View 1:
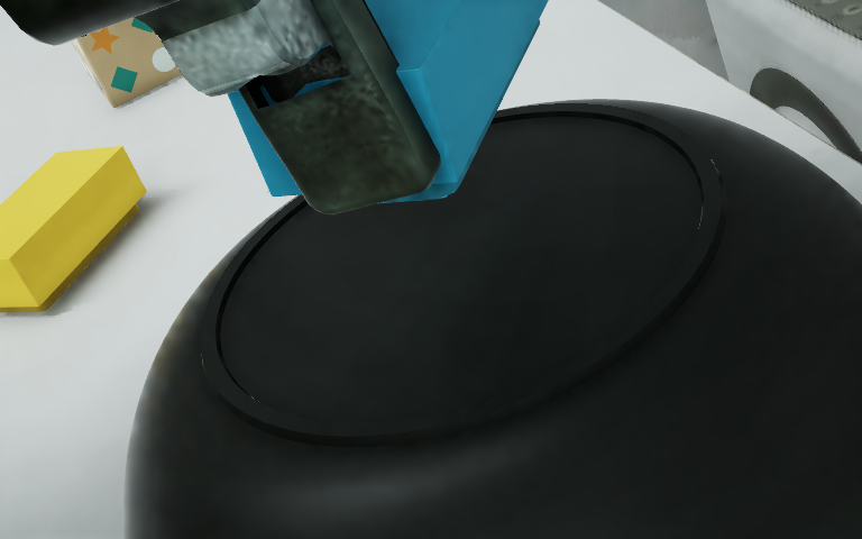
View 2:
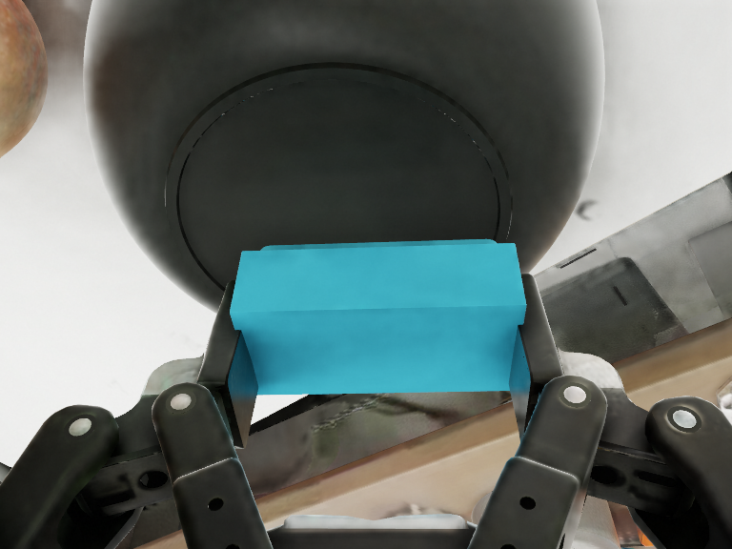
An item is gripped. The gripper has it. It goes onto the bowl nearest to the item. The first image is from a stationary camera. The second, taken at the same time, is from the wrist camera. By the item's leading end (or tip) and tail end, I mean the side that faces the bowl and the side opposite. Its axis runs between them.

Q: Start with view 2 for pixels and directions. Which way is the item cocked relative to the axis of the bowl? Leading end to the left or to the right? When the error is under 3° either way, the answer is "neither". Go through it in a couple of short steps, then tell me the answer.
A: Leading end at (379, 279)
20 mm back along its center line: (379, 340)
If it were straight, that would be at (380, 338)
The difference has a component of 0.4 px to the left
At about 4.26 px/mm, that's 0.4 / 4.26 = 0.1 mm
Its tail end leans asin(0.1 / 20) = 0° that way
Answer: neither
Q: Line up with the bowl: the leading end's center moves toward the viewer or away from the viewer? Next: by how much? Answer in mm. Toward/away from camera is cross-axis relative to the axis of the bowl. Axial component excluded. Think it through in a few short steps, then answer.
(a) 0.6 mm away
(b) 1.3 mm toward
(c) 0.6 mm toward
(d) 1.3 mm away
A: View 2: leading end at (379, 279), bowl at (338, 223)
View 1: leading end at (432, 107), bowl at (451, 250)
Let g be the gap along the axis, d the offset away from view 2's camera, and s the offset to the right in view 2
s ≈ 11.3 mm
In view 2 it looks 13.5 mm out along the axis: 0.64 g + 0.77 d - 0.03 s = 13.5
In view 1 it looks 24.2 mm out along the axis: 0.86 g - 0.29 d + 0.43 s = 24.2
Solving: g = 22.3 mm, d = -0.6 mm
Answer: a
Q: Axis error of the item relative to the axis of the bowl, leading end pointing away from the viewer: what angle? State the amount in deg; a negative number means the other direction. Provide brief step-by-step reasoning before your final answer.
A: If it were straight, the item would be seen about 44° from end-on
It's seen about 47° from end-on
Its tail end leans 47 - 44 = 3° away from the viewer, so its leading end points toward the viewer
Answer: -3
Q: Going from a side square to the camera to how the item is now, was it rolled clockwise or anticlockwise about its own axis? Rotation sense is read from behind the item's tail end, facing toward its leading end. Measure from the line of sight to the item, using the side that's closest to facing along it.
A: anticlockwise
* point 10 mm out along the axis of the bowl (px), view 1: (433, 203)
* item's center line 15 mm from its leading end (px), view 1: (406, 29)
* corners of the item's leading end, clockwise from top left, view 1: (415, 35), (544, 18), (454, 199), (302, 210)
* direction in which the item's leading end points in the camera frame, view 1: [0.29, 0.79, 0.55]
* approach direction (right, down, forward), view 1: [0.32, 0.79, 0.52]
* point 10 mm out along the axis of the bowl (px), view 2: (337, 247)
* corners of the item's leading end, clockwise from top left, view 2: (257, 244), (499, 237), (492, 310), (273, 315)
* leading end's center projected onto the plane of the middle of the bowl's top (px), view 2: (379, 222)
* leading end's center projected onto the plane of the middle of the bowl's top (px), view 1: (471, 212)
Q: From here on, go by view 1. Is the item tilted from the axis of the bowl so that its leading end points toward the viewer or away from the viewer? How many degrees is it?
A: away, 2°
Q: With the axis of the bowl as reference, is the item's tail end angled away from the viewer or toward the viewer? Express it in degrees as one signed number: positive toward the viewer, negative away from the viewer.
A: 2
